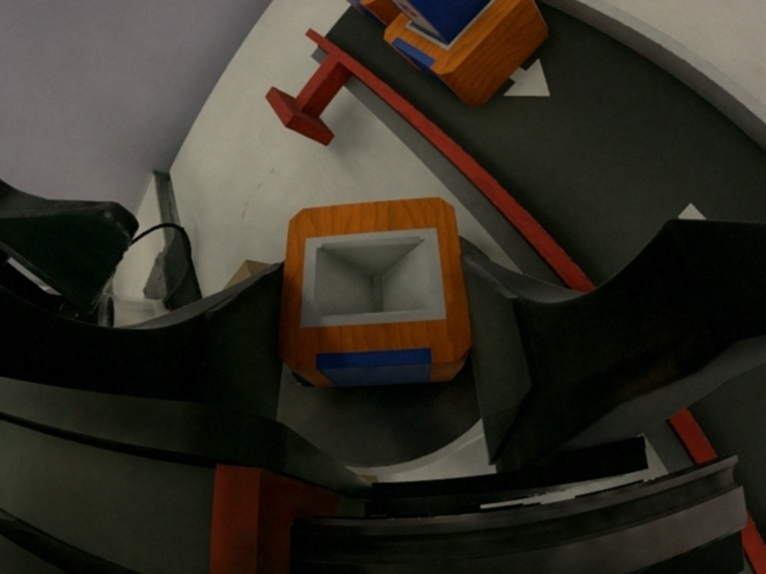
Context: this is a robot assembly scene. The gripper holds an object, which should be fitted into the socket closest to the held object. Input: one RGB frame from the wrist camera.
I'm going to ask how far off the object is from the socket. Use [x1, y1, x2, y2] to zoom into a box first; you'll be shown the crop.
[210, 170, 540, 500]
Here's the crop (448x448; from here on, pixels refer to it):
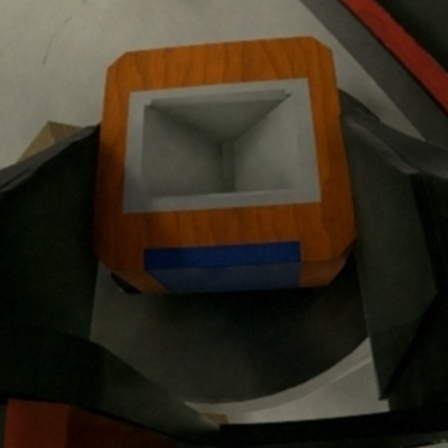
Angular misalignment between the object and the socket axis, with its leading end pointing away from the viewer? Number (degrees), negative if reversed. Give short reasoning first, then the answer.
Leading end at (231, 189)
30 mm back along its center line: (219, 146)
If it were straight, that would be at (212, 126)
The difference has a component of 19.3 px toward the viewer
At about 3.02 px/mm, that's 19.3 / 3.02 = 6.4 mm
Its back end leans asin(6.4 / 30) = 12° that way, so its leading end points away from the viewer
Final answer: +12
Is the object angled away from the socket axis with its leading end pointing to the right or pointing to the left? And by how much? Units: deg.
0°
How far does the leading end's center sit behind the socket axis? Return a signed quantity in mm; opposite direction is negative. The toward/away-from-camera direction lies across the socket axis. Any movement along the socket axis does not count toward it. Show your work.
Leading end at (231, 189), socket at (217, 204)
Gap along the axis ≈ 10.6 mm
Pushed straight in, it lands at (236, 207)
Its miss has a component of 9.4 px toward the viewer
Scale that way ≈ 2.63 px/mm
Offset = 9.4 / 2.63 = 3.6 mm
Final answer: -3.6
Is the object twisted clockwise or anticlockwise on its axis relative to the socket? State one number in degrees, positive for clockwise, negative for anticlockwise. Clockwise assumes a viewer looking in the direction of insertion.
-5
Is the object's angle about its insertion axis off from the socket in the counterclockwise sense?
Yes.
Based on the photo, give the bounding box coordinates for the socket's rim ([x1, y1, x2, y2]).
[107, 124, 316, 297]
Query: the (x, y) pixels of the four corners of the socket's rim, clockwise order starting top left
(142, 131), (316, 124), (316, 297), (107, 292)
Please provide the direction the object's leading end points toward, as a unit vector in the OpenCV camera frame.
[0.09, 0.41, 0.91]
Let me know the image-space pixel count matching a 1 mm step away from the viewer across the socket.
2.6
